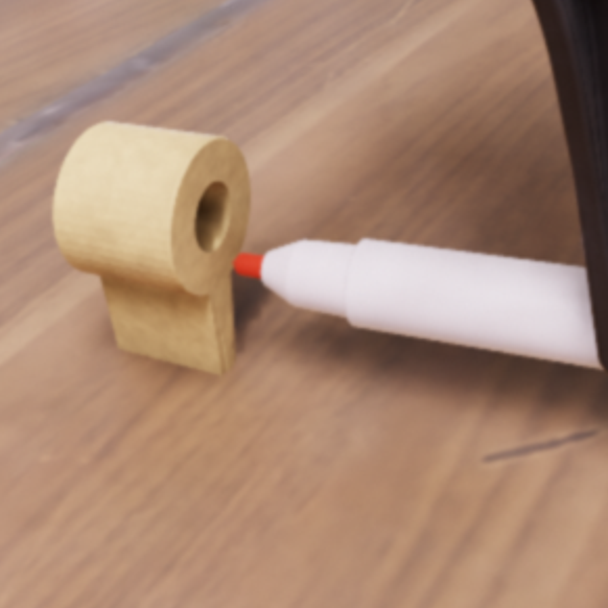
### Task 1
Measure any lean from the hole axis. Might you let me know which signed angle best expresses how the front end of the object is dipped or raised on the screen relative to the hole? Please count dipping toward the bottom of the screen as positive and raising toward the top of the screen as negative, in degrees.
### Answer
+2°

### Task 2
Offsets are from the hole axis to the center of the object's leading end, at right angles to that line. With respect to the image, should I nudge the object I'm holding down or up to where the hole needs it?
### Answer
up

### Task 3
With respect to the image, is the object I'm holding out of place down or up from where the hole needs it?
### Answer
down

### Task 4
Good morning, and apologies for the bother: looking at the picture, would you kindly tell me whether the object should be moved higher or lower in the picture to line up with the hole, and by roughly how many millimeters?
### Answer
Higher, by 8.2 mm

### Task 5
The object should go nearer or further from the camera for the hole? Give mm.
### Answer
Nearer, 5.1 mm.
